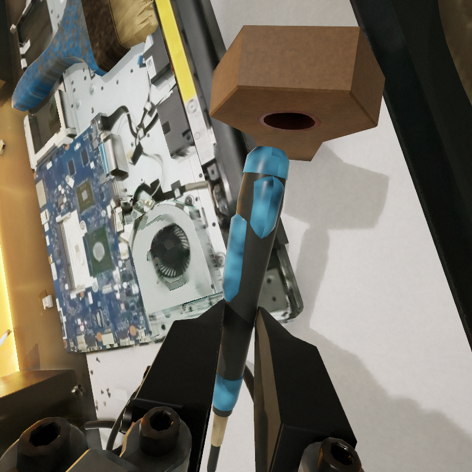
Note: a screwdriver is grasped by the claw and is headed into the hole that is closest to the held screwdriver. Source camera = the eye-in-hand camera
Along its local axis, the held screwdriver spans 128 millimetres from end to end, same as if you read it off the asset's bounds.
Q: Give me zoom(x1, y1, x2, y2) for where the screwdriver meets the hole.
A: zoom(90, 50, 380, 340)
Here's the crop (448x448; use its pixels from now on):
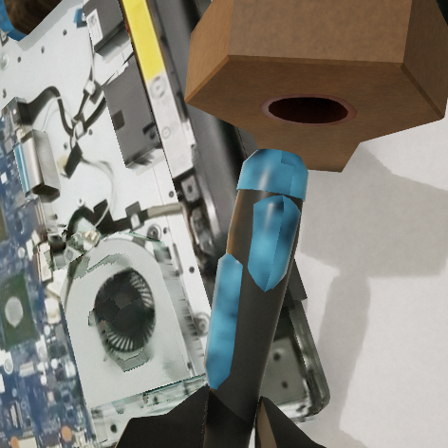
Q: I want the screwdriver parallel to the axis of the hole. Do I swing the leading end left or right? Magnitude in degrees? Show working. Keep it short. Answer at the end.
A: Leading end at (278, 154)
50 mm back along its center line: (238, 370)
If it were straight, that would be at (251, 374)
The difference has a component of 13.2 px left
At about 4.29 px/mm, that's 13.2 / 4.29 = 3.1 mm
Its tail end leans asin(3.1 / 50) = 4° that way, so its leading end points right
Answer: 4 deg left
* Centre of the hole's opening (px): (308, 111)
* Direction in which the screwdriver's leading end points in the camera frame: [0.17, -0.98, -0.12]
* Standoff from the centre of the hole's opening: 9.8 mm
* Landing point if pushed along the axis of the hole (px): (284, 108)
